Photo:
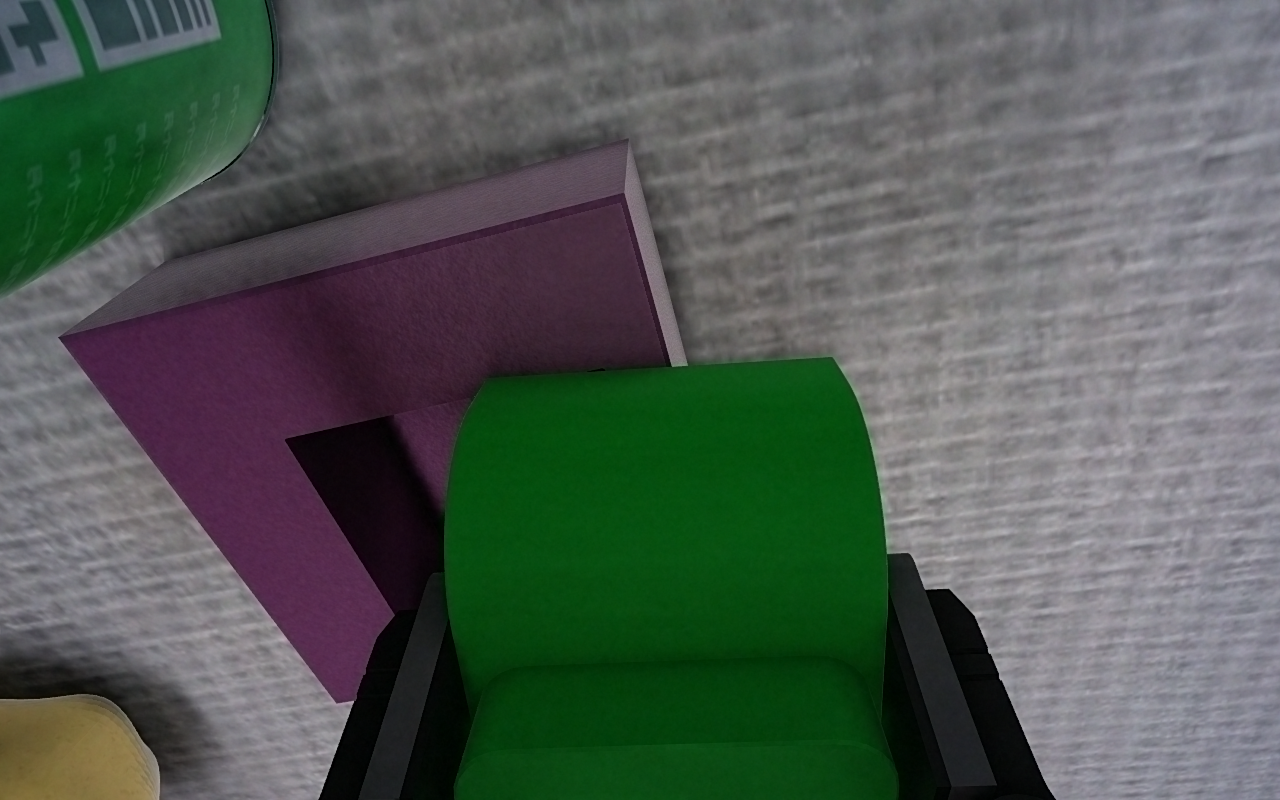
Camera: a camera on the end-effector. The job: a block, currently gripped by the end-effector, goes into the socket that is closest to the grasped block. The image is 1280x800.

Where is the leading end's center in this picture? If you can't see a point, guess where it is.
[668, 512]
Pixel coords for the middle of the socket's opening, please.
[496, 525]
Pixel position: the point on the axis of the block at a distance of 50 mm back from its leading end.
[668, 718]
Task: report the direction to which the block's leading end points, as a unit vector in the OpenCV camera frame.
[0.03, -0.39, 0.92]
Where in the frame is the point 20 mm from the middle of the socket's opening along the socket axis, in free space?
[478, 601]
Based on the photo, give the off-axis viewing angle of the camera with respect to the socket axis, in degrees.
43°
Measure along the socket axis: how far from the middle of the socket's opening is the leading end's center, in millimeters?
5.8 mm
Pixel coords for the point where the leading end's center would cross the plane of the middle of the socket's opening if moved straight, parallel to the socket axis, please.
[667, 492]
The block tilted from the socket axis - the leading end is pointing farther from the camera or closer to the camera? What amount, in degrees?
farther, 10°
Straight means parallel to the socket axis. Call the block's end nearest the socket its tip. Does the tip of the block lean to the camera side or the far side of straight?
It leans to the far side, by 10°.
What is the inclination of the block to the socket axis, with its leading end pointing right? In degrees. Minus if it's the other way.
3
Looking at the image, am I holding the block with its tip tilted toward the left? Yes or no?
No
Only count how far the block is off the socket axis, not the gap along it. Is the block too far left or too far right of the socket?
right
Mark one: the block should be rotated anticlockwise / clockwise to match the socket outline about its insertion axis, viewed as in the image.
anticlockwise
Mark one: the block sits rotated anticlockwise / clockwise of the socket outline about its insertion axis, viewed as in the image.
clockwise
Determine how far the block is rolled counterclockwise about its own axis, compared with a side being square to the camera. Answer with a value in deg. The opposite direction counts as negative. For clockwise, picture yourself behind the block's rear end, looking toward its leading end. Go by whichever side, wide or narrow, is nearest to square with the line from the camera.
4
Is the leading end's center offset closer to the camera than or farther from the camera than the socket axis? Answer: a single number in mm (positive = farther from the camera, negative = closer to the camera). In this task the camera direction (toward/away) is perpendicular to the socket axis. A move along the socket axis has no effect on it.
-13.0
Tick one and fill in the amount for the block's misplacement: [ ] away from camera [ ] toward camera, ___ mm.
Toward camera, 13.0 mm
